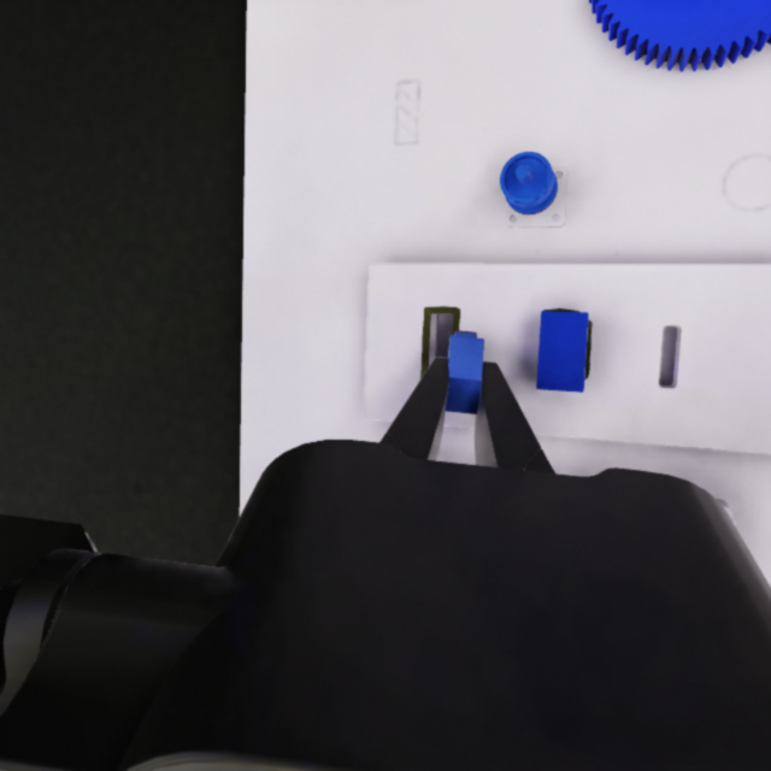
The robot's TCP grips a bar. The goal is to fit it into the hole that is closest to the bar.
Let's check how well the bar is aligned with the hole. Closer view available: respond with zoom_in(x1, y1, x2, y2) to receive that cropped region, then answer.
zoom_in(400, 270, 560, 430)
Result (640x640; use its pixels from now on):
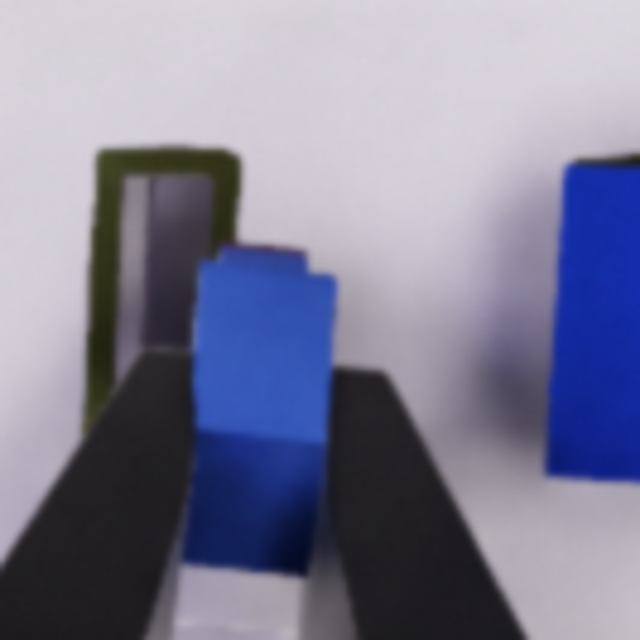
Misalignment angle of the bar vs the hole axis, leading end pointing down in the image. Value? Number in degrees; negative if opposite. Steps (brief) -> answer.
Leading end at x=251, y=358
20 mm back along its center line: x=252, y=464
If it were straight, that would be at x=190, y=368
The difference has a component of 95.8 px down in the image
At about 14.87 px/mm, that's 95.8 / 14.87 = 6.4 mm
Its tail end leans asin(6.4 / 20) = 19° that way, so its leading end points up in the image
So: -19
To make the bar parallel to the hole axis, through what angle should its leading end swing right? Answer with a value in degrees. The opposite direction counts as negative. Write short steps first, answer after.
Leading end at x=251, y=358
20 mm back along its center line: x=252, y=464
If it were straight, that would be at x=190, y=368
The difference has a component of 57.4 px right
At about 14.64 px/mm, that's 57.4 / 14.64 = 3.9 mm
Its tail end leans asin(3.9 / 20) = 11° that way, so its leading end points left
So: 11
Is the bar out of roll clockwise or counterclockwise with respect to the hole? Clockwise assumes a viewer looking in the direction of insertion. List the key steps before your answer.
Across its leading end, its midline runs from x=208, y=354 to x=294, y=362
Matched to the hole, that would run from x=208, y=358 to x=294, y=358
So it's rolled about 5° clockwise
So: Clockwise
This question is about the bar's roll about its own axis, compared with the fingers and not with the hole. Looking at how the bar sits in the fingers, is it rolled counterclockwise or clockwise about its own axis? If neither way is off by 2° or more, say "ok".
ok
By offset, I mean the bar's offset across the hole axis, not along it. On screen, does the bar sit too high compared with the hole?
No
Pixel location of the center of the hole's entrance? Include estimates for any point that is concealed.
x=162, y=299
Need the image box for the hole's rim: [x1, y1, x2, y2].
[109, 171, 215, 428]
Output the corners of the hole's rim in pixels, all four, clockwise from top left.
x=120, y=171, x=215, y=174, x=203, y=428, x=109, y=422
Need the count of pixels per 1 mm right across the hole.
12.6
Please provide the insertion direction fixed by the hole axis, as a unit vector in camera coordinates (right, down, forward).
[0.32, -0.07, 0.94]
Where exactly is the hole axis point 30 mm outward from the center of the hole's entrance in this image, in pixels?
x=53, y=304
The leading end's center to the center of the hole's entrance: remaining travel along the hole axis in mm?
Unclear when looking along the axis: about 0 to 10 mm. A side view would settle it.
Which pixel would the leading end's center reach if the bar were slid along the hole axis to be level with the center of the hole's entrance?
x=261, y=356
